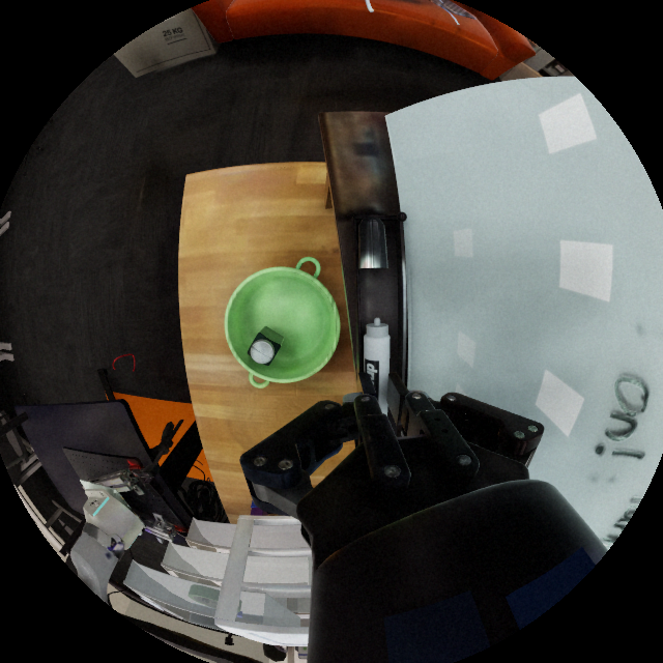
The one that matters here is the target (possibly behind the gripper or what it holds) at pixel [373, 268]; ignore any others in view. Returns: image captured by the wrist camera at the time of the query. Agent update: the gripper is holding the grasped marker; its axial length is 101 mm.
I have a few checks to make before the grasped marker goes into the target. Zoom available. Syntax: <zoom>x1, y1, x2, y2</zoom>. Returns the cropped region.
<zoom>240, 240, 430, 430</zoom>
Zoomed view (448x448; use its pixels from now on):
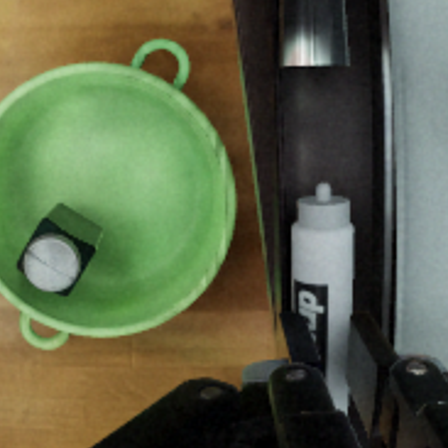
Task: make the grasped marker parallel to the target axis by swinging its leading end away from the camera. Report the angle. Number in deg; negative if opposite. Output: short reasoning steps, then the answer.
If it were straight, the grasped marker would be seen about 99° from end-on
It's seen about 99° from end-on
Its tail end leans 99 - 99 = 0°
Final answer: 0
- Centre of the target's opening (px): (314, 66)
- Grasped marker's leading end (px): (323, 182)
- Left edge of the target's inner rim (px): (285, 67)
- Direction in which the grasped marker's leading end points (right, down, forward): [-0.05, -0.98, -0.21]
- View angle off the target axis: 87°
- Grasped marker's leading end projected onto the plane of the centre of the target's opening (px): (320, 66)
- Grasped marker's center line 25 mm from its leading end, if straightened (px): (323, 269)
